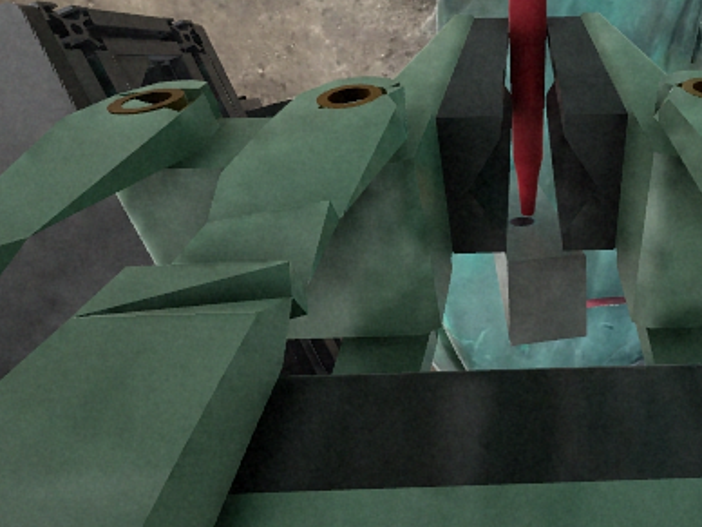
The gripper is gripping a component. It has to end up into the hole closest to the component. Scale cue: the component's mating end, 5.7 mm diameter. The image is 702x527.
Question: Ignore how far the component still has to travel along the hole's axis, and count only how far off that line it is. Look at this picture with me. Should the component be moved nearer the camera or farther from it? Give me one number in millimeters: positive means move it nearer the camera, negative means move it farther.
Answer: -5 mm
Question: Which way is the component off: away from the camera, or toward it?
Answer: toward
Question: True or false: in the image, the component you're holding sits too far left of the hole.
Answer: False
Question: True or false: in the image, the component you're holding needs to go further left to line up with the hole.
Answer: True
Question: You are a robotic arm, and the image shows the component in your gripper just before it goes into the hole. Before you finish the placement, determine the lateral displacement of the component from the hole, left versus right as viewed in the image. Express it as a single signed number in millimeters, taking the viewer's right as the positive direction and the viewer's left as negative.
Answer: +2 mm
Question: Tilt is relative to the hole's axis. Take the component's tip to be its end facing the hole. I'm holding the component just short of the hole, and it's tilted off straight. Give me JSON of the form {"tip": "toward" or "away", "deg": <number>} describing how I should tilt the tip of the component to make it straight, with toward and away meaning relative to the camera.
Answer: {"tip": "toward", "deg": 22}
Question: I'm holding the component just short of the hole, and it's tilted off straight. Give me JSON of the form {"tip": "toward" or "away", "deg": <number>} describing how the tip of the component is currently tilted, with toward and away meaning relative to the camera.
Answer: {"tip": "away", "deg": 22}
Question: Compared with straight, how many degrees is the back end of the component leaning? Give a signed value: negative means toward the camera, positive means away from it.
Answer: -22°
